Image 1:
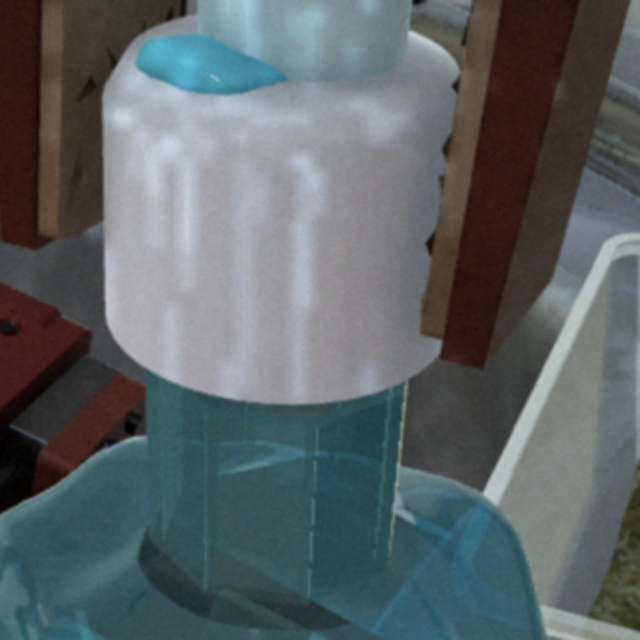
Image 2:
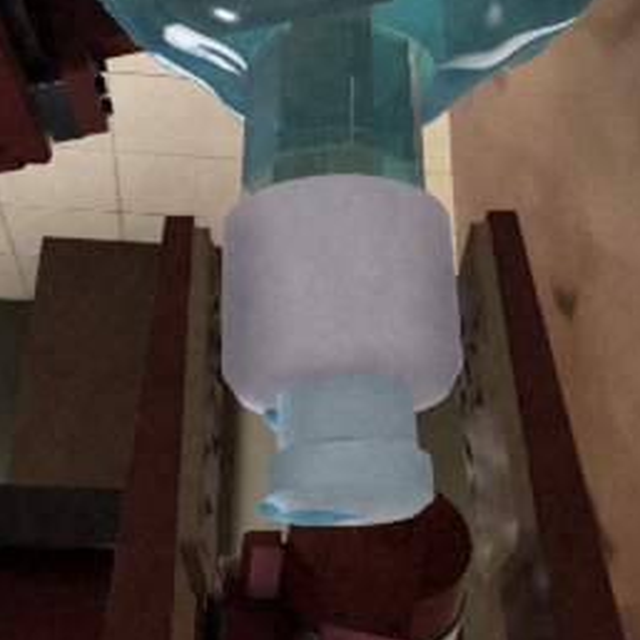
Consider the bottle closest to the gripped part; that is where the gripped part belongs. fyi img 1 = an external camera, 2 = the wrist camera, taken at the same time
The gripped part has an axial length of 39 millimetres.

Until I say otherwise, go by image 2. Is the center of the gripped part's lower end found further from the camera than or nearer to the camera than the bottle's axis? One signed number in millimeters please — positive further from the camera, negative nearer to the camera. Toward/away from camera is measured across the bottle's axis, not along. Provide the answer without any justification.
1.6
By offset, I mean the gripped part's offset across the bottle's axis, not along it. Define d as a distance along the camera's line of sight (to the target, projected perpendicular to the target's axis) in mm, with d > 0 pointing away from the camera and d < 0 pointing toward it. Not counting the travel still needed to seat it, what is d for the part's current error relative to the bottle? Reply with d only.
1.6
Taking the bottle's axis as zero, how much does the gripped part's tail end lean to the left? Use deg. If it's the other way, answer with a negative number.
-1
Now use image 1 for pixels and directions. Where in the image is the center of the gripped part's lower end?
[277, 309]
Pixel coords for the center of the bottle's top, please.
[280, 353]
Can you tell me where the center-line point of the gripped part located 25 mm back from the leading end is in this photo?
[293, 36]
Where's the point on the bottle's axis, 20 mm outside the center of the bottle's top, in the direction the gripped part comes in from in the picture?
[287, 151]
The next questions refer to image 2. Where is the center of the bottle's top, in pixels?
[335, 190]
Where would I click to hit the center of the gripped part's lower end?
[336, 230]
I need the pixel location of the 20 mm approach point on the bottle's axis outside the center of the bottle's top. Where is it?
[336, 326]
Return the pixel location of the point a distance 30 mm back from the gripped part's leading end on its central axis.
[345, 448]
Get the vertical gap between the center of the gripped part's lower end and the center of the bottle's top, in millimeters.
5.4 mm
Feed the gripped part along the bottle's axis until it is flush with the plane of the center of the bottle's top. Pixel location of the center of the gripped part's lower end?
[335, 196]
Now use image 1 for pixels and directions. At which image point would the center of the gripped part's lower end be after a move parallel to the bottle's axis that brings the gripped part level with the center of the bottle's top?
[275, 361]
